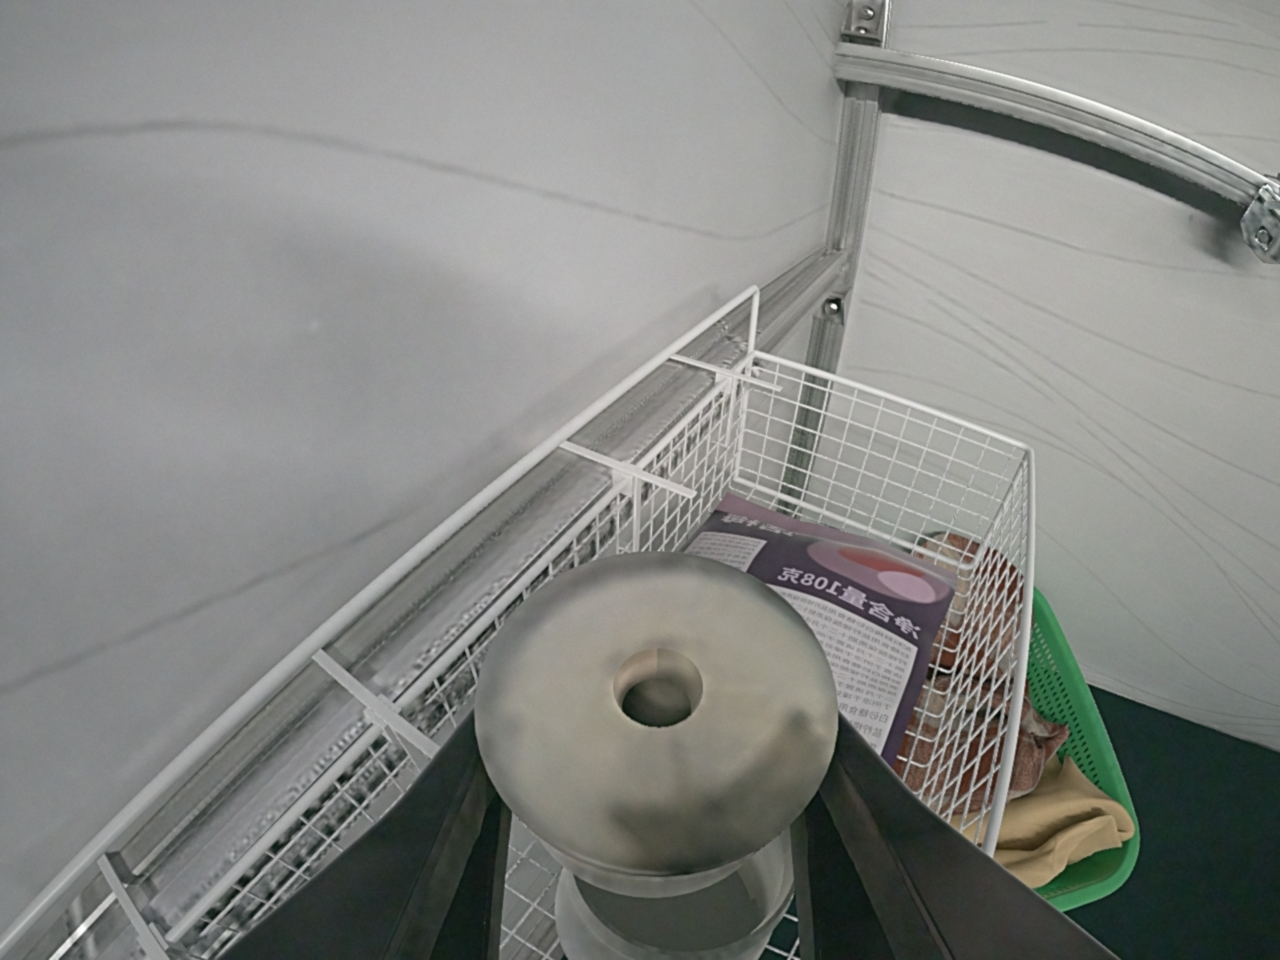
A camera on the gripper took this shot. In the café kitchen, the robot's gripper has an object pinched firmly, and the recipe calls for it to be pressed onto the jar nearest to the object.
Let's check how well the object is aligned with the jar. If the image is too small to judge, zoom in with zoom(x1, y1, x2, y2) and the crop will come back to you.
zoom(310, 390, 880, 960)
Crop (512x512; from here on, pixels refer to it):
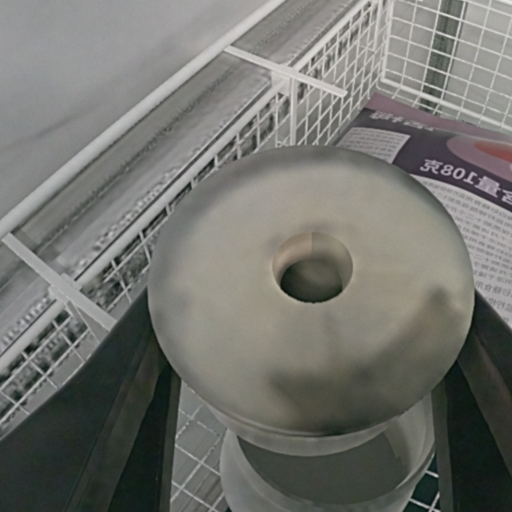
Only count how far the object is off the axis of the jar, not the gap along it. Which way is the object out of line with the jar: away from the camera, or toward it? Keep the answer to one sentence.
It is out of line away from the camera.
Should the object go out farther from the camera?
No
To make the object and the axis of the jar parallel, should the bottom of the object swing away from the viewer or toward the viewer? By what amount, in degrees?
toward, 6°
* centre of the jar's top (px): (339, 408)
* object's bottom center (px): (307, 339)
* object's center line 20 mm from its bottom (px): (310, 305)
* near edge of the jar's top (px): (321, 509)
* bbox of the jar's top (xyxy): [232, 318, 443, 509]
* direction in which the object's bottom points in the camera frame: [0.00, 0.71, 0.70]
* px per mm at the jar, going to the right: 4.6
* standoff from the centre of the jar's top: 12.7 mm
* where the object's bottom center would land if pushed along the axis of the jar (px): (305, 361)
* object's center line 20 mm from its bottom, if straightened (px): (311, 294)
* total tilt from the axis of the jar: 6°
